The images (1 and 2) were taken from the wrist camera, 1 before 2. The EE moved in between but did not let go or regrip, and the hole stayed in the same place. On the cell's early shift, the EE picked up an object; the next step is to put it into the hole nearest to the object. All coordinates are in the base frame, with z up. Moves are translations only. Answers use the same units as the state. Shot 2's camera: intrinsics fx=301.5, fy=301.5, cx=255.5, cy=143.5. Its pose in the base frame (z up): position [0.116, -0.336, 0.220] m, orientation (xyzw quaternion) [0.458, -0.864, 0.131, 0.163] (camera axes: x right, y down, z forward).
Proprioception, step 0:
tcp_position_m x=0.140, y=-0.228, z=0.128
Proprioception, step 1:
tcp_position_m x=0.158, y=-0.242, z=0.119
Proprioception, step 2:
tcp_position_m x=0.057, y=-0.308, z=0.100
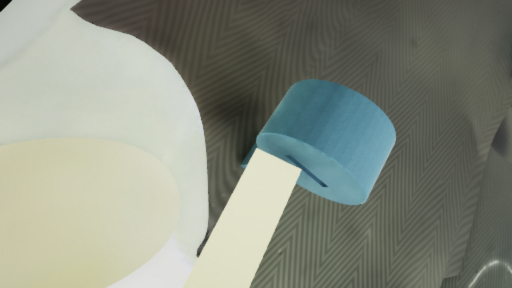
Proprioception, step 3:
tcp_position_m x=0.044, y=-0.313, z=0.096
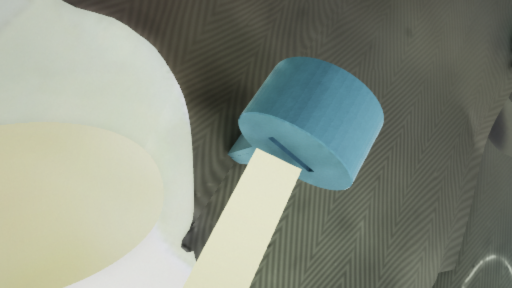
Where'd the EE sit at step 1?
x=0.158, y=-0.242, z=0.119
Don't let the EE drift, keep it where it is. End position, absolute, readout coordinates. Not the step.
x=0.044, y=-0.313, z=0.096
